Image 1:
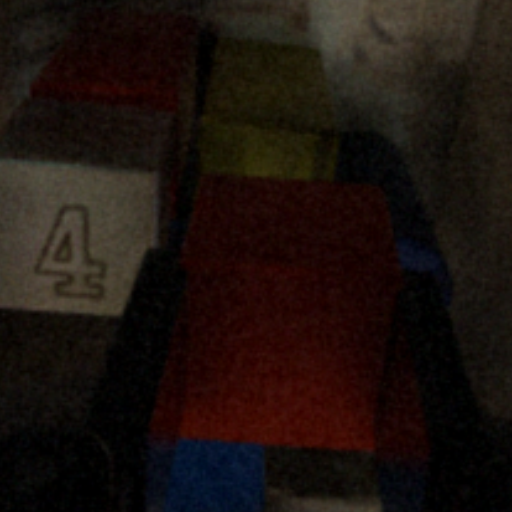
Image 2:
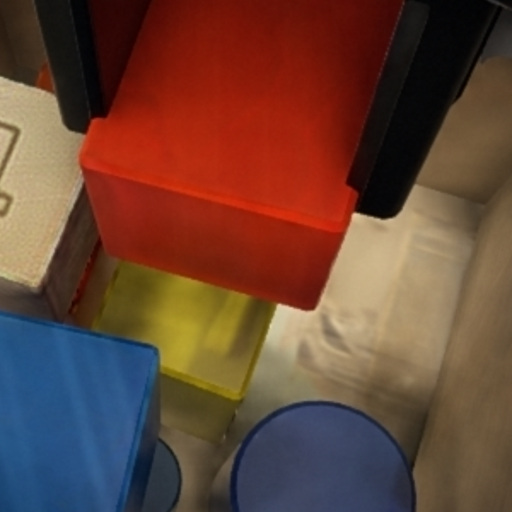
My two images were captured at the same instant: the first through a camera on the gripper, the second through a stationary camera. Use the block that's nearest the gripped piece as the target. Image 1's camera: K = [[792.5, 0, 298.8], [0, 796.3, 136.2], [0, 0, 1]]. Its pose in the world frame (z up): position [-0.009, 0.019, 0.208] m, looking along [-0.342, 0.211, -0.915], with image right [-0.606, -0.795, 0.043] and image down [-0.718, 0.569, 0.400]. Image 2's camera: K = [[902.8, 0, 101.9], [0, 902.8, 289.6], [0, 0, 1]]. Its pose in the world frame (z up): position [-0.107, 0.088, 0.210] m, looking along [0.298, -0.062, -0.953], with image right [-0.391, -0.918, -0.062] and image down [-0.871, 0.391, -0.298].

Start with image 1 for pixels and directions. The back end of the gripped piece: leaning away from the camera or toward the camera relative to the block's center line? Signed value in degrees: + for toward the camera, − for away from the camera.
1
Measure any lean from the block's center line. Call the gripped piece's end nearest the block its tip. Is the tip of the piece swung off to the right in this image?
Yes.
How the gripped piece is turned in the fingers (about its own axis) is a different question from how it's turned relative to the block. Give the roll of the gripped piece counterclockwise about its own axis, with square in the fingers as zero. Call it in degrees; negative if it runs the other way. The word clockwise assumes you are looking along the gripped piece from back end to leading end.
1
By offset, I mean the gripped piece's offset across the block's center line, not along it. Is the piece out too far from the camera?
No
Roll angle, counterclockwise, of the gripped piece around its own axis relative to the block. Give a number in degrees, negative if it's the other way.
3
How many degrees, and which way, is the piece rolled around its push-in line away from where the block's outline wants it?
3° counterclockwise.
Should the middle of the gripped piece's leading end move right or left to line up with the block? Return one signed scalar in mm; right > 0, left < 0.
-4.0
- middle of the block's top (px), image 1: (263, 187)
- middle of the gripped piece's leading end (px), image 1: (287, 256)
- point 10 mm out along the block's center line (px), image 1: (263, 211)
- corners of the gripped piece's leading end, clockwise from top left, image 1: (202, 169), (385, 183), (365, 335), (197, 322)
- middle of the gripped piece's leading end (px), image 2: (237, 188)
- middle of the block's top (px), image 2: (191, 295)
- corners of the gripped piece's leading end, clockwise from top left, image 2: (167, 74), (370, 122), (315, 316), (102, 256)
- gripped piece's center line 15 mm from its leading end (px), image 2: (241, 134)
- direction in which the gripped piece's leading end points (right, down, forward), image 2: [0.11, 0.32, 0.94]
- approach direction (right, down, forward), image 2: [0.06, 0.30, 0.95]
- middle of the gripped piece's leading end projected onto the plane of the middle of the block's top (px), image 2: (221, 271)
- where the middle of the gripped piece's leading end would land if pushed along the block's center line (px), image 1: (282, 163)
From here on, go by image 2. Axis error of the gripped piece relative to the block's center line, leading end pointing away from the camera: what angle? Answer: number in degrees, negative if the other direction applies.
-1
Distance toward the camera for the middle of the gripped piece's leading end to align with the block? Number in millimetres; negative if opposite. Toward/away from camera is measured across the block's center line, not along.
5.1
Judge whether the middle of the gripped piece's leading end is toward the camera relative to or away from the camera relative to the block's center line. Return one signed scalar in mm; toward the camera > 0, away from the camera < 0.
-5.1
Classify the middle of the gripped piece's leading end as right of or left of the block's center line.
right
